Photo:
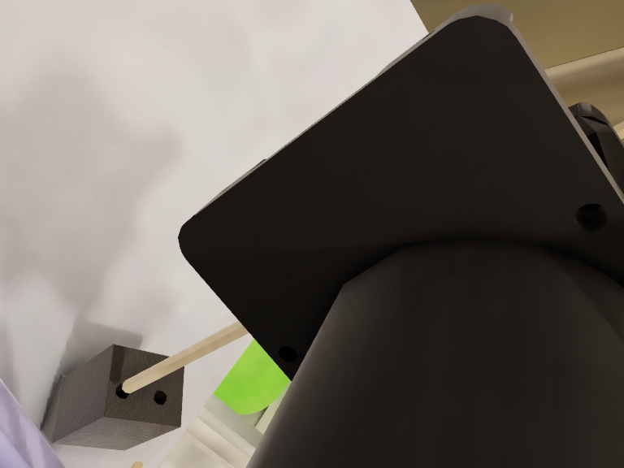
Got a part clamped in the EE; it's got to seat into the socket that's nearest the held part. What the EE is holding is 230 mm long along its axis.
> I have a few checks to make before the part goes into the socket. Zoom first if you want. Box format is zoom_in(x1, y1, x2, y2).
zoom_in(70, 350, 170, 450)
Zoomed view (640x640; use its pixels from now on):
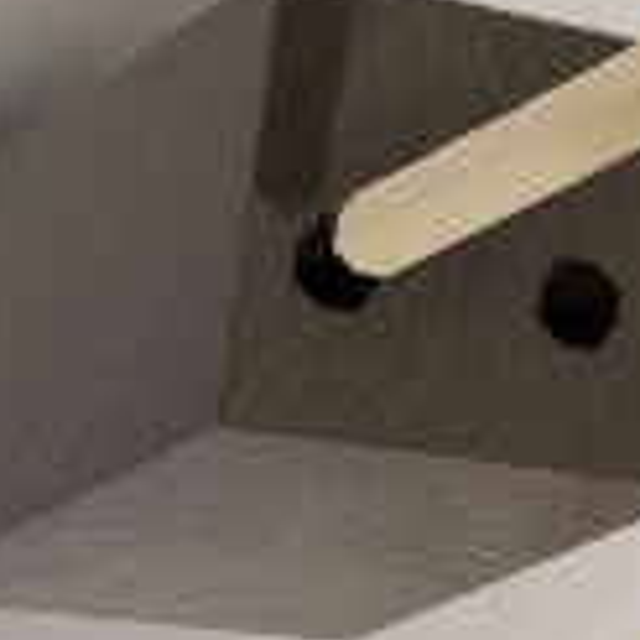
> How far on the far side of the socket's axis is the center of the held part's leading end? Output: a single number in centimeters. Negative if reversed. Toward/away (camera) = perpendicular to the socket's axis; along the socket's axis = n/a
-0.52
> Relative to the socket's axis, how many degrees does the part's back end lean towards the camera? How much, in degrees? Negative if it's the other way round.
-4.4
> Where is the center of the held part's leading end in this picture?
(364, 239)
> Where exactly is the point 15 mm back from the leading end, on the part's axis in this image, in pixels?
(481, 177)
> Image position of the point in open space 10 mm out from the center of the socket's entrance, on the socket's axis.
(404, 227)
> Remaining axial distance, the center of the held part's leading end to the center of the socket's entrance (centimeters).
1.31 cm
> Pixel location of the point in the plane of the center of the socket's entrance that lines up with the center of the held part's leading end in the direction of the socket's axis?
(278, 286)
